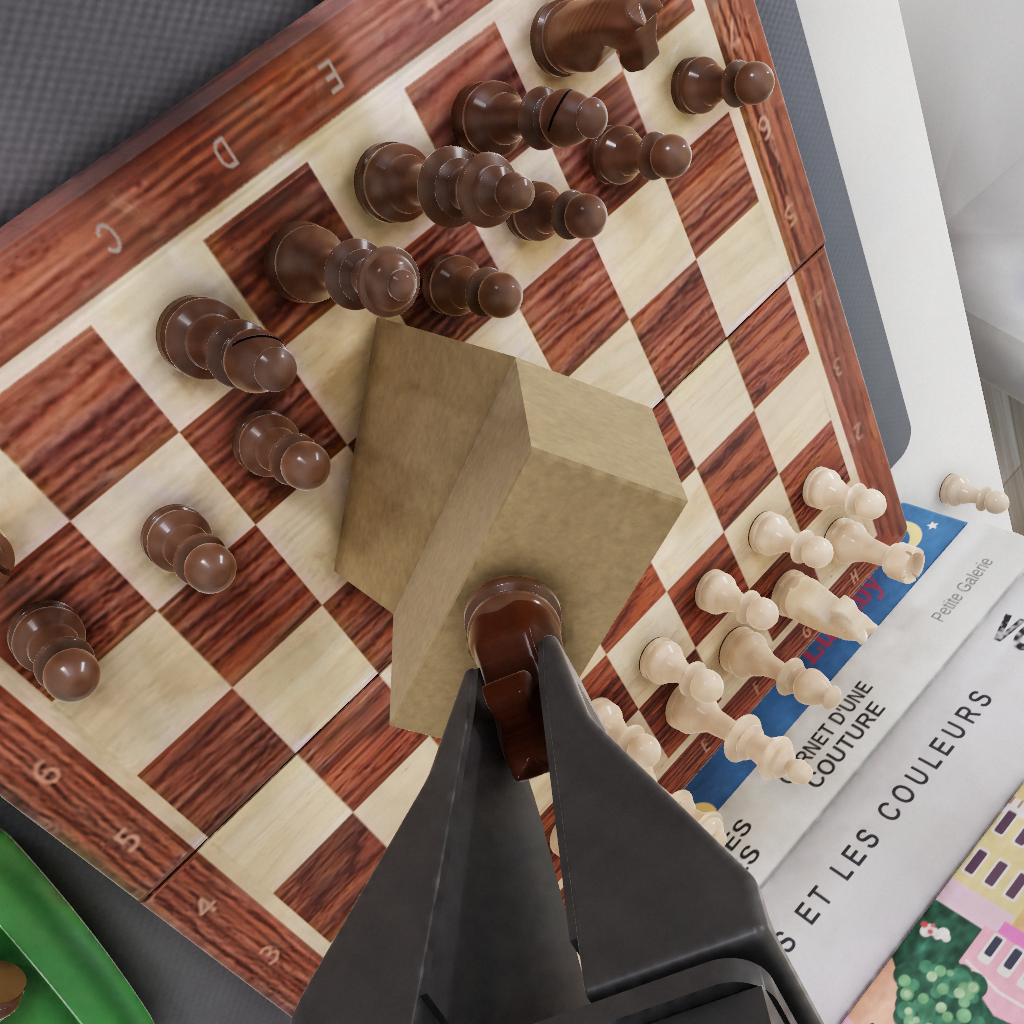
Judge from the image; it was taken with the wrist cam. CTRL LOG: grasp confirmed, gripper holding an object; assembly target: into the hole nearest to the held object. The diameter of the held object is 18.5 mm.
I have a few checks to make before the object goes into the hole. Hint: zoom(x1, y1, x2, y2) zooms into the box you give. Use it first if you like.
zoom(340, 400, 770, 830)
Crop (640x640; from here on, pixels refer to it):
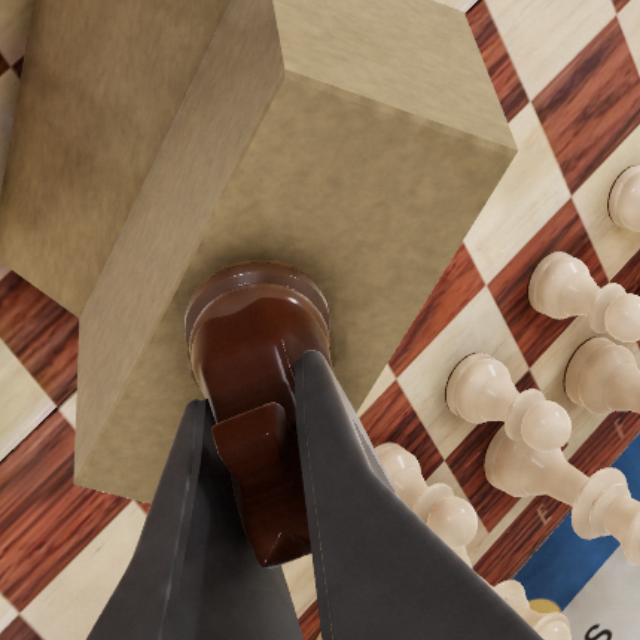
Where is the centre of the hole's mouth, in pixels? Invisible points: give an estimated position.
(262, 356)
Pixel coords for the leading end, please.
(256, 317)
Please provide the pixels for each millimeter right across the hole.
7.6
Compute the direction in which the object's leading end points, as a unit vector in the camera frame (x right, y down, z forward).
[-0.07, -0.55, 0.83]
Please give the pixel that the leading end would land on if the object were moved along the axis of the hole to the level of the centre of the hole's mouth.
(254, 305)
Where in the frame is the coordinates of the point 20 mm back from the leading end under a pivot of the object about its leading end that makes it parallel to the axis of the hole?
(268, 425)
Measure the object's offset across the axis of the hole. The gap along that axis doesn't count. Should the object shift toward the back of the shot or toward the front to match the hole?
Toward the back
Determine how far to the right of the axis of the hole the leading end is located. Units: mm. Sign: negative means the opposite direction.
-0.2
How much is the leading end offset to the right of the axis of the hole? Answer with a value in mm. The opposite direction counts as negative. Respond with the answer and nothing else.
-0.2
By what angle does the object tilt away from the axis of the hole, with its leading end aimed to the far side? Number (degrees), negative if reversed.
0
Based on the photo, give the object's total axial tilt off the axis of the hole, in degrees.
0
